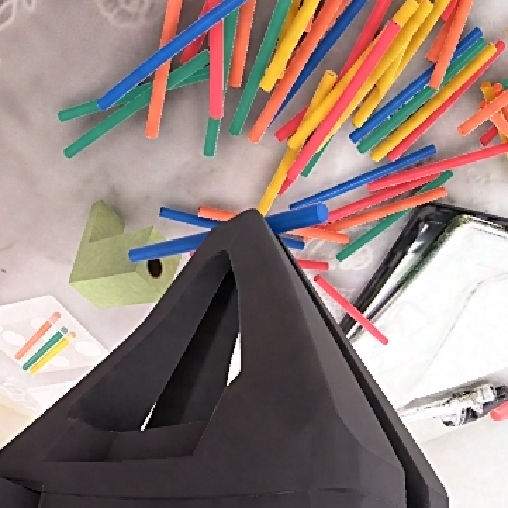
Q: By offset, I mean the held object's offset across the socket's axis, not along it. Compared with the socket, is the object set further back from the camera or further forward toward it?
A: Further forward
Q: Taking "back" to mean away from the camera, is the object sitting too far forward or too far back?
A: too far forward
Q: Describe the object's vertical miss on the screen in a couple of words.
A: Too far up
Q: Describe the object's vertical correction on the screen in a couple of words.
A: Move it down
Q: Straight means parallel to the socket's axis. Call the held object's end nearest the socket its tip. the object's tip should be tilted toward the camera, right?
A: yes
